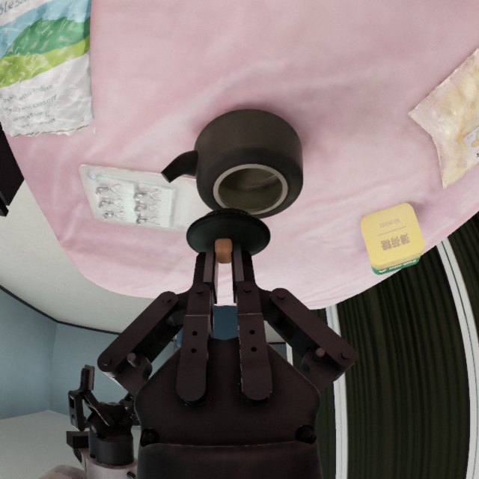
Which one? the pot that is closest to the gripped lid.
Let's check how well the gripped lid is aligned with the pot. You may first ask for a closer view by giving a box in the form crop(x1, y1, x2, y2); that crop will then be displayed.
crop(160, 130, 360, 330)
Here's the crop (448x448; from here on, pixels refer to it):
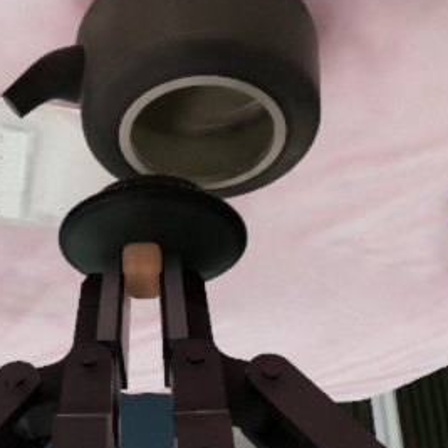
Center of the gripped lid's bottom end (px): (152, 214)
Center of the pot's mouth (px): (203, 139)
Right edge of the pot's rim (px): (275, 138)
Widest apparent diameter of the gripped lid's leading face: 127 px
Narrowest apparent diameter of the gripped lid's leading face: 74 px
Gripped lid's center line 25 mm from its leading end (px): (153, 281)
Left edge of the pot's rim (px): (129, 141)
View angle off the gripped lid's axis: 54.6°
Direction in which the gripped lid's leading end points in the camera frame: [-0.03, -0.85, 0.53]
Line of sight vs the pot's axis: 47.4°
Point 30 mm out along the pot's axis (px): (207, 210)
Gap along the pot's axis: 0.0254 m
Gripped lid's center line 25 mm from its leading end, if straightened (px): (152, 281)
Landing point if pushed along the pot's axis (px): (153, 155)
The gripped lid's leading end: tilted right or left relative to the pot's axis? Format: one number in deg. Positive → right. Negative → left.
-0.6
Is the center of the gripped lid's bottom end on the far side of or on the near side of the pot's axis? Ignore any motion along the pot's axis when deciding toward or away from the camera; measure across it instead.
Far side
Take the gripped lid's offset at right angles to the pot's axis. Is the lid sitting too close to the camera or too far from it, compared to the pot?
Too far
